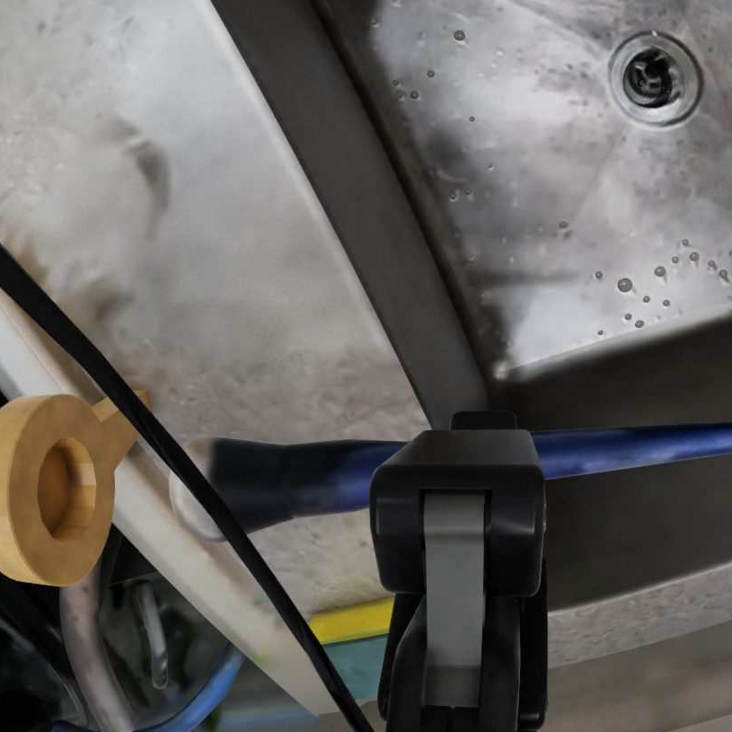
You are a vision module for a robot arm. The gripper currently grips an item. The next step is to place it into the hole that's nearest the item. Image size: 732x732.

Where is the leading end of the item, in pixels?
(187, 492)
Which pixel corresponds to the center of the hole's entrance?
(68, 490)
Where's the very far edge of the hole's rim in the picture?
(96, 491)
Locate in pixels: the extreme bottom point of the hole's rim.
(68, 544)
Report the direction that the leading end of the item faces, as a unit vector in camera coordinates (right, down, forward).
[-0.99, 0.10, 0.14]
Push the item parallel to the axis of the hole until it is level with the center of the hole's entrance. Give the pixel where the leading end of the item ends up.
(85, 489)
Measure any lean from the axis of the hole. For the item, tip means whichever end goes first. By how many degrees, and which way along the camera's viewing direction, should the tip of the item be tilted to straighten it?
4° toward the camera
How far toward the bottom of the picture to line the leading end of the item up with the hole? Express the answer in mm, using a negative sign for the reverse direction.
0.8
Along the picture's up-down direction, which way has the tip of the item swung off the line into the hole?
Downward
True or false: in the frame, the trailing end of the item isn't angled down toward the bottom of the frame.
True
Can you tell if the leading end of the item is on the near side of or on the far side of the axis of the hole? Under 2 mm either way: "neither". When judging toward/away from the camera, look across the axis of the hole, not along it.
far side
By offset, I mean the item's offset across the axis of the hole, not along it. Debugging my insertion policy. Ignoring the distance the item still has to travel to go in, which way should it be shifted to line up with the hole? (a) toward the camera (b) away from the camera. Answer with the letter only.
a
